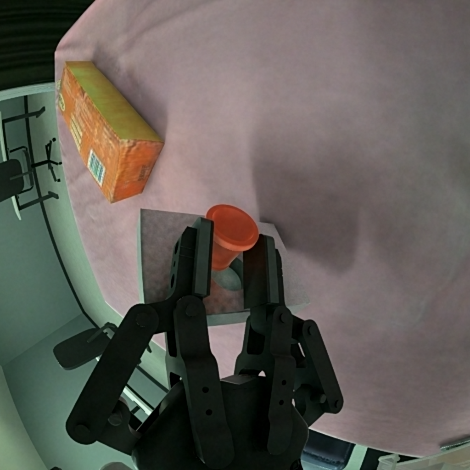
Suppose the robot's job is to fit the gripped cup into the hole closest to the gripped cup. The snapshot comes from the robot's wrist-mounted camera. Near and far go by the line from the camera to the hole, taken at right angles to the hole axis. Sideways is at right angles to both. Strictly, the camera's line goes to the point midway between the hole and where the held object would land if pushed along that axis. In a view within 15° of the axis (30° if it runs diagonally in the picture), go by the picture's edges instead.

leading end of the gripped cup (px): [214, 256]
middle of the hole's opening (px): [229, 271]
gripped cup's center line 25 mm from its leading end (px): [230, 229]
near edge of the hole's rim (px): [220, 286]
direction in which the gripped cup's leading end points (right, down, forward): [-0.40, 0.64, 0.65]
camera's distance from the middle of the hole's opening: 14.3 cm
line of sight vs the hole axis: 42°
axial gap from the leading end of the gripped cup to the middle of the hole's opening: 2 mm
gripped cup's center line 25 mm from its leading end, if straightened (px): [230, 228]
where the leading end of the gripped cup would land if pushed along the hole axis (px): [213, 258]
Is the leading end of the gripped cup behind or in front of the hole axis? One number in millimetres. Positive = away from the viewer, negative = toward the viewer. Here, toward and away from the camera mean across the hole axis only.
2
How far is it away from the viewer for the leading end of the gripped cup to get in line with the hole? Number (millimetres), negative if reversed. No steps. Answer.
-2
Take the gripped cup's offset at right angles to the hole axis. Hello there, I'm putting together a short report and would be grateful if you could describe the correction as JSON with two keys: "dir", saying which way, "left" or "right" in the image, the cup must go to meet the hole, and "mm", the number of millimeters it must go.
{"dir": "right", "mm": 12}
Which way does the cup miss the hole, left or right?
left
